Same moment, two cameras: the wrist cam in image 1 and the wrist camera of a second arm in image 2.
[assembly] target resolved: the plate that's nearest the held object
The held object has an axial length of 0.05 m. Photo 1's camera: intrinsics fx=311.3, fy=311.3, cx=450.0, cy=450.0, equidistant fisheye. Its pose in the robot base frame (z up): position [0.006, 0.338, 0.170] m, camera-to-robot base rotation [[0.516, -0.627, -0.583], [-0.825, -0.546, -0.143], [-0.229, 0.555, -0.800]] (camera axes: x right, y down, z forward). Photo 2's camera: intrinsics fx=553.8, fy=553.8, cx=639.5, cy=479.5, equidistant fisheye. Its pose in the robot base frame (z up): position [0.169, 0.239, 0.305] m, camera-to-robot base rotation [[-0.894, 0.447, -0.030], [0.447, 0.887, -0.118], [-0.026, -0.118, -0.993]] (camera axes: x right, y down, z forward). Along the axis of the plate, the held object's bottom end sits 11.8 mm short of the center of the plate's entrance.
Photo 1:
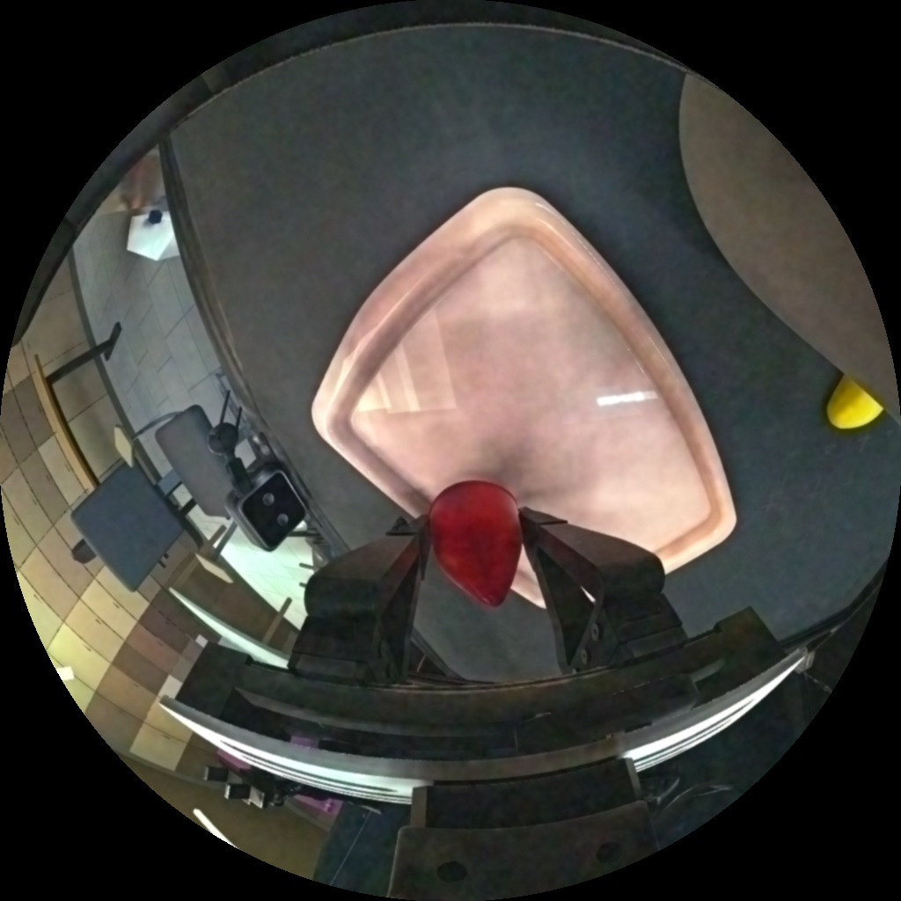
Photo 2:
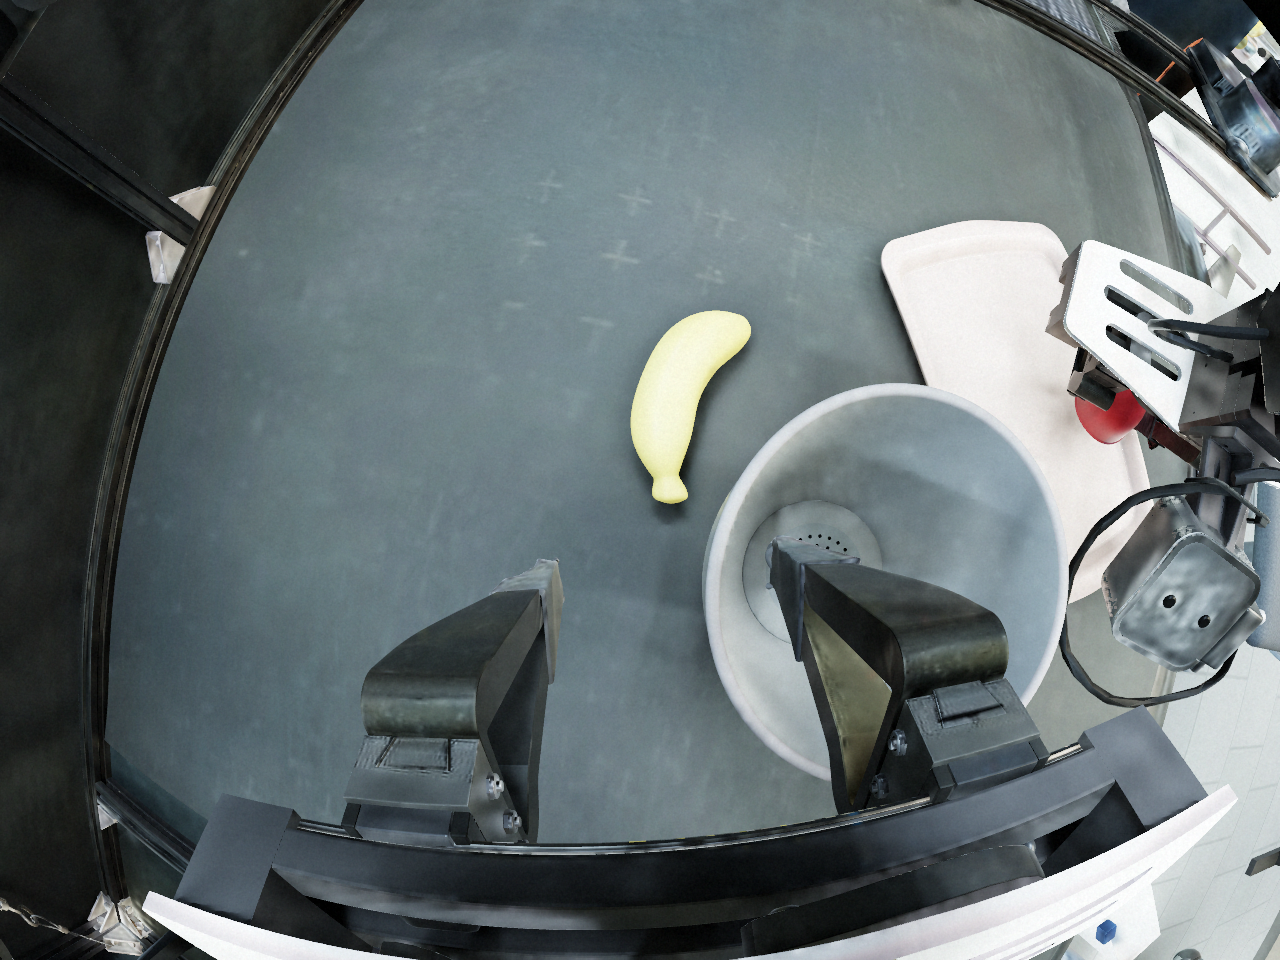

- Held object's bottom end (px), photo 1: (475, 513)
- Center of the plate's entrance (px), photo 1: (549, 487)
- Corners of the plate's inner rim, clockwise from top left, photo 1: (514, 191), (731, 530), (546, 611), (312, 427)
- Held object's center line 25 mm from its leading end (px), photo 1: (479, 555)
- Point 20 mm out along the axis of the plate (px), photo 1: (550, 518)
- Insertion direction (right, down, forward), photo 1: [0.23, -0.56, 0.80]
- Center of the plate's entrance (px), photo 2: (1046, 397)
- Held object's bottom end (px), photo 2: (1101, 408)
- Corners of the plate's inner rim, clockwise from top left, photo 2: (884, 251), (1054, 229), (1157, 529), (1003, 615)
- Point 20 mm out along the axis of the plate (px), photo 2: (1068, 388)
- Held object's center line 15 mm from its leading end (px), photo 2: (1113, 399)
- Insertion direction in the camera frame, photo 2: [0.03, 0.12, 0.99]
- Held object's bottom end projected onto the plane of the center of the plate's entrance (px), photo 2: (1088, 413)
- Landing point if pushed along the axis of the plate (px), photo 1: (479, 496)
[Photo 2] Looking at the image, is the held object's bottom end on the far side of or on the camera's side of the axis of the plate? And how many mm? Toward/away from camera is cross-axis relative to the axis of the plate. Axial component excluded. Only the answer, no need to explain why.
30.9 mm to the far side
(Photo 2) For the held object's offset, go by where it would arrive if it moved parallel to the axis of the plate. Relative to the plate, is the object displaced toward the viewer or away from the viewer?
Away from the viewer
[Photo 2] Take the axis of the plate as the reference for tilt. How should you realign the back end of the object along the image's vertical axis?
Tilt it down
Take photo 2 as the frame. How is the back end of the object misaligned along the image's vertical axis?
Tilted up
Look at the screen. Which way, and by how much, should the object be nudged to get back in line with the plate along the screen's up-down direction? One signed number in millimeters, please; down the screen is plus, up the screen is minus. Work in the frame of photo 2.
-16.7 mm
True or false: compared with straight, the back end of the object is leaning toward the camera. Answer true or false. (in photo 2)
true
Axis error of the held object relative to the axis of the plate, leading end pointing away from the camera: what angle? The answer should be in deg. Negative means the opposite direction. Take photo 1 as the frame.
+0.6
